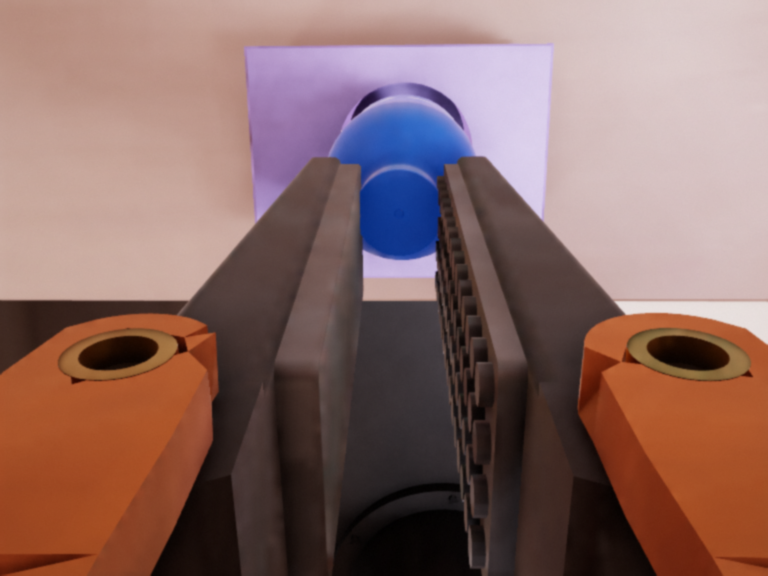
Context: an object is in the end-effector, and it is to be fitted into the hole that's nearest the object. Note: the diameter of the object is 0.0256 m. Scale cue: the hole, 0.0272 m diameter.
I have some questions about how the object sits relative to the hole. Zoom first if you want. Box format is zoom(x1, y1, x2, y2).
zoom(250, 0, 540, 290)
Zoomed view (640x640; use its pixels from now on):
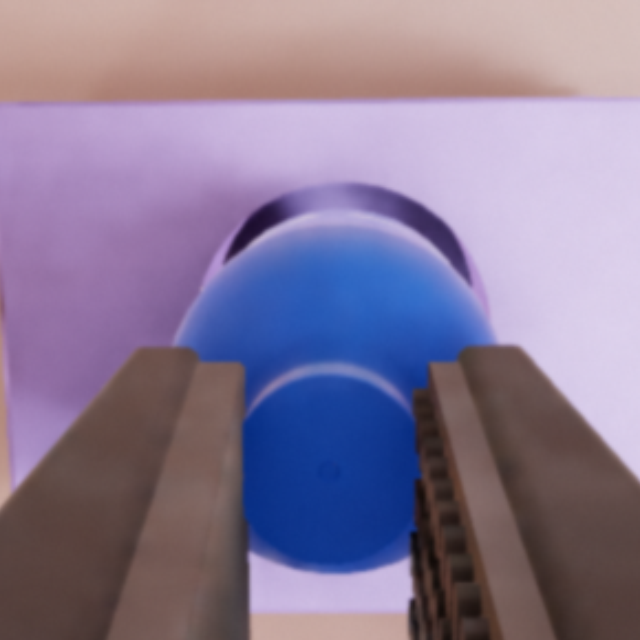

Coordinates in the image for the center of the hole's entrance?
(342, 335)

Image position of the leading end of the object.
(340, 347)

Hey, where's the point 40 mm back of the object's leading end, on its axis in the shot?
(329, 469)

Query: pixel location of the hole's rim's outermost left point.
(194, 335)

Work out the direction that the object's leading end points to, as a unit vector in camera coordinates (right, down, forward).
[0.04, -0.36, 0.93]

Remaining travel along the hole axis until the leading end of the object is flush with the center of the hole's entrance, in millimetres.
Unclear from nearly end-on: probably 0 to 14 mm. A side view would help.

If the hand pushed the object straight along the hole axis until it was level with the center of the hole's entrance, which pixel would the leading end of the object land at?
(341, 334)

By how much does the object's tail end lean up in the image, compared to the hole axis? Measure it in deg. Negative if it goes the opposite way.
-3

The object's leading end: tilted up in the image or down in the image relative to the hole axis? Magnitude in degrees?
Up, 3 degrees

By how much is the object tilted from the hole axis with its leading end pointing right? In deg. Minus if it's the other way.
0
